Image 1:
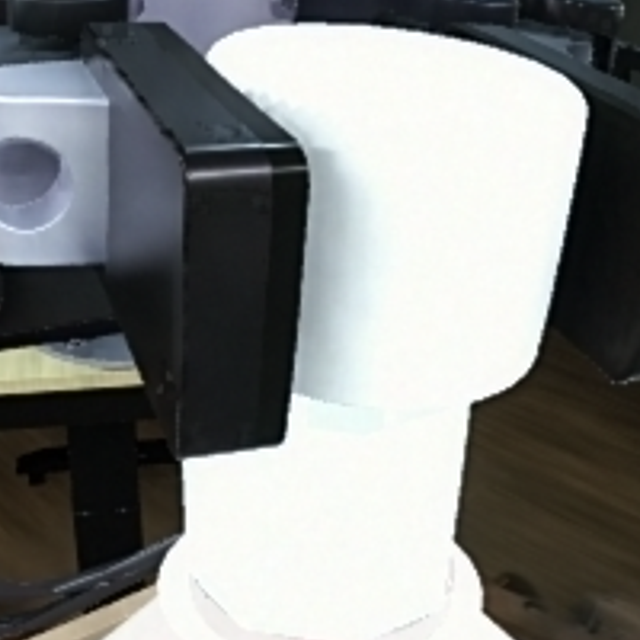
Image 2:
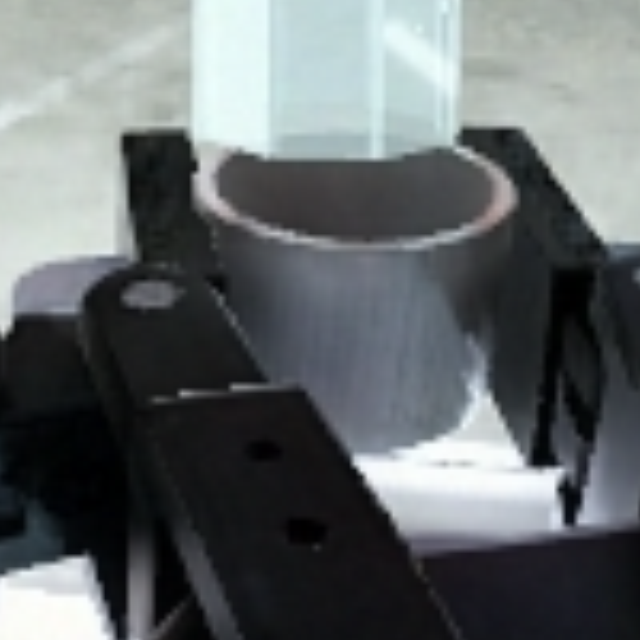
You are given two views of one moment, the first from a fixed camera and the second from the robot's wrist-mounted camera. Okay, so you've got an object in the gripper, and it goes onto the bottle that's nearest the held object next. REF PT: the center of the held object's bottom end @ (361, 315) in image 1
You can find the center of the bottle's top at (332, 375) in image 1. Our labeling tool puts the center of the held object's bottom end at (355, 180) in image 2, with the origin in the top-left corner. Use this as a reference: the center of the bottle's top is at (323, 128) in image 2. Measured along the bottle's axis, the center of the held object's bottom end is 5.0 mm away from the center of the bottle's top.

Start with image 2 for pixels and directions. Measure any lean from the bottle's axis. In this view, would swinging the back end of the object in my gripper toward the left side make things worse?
Yes

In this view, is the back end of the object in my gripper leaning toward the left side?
Yes

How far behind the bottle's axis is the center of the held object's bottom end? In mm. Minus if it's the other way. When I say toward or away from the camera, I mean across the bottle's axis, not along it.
0

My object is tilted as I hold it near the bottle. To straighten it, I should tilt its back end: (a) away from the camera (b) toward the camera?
b

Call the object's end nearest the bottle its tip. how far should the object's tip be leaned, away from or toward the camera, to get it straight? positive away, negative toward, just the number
+9°
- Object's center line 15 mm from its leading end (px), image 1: (381, 158)
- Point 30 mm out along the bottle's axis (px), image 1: (347, 34)
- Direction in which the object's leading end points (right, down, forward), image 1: [-0.08, 0.86, 0.51]
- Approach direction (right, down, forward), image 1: [-0.03, 0.92, 0.38]
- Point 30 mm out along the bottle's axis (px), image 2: (313, 412)
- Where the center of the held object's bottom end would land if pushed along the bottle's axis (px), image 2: (357, 130)
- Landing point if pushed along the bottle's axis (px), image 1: (358, 366)
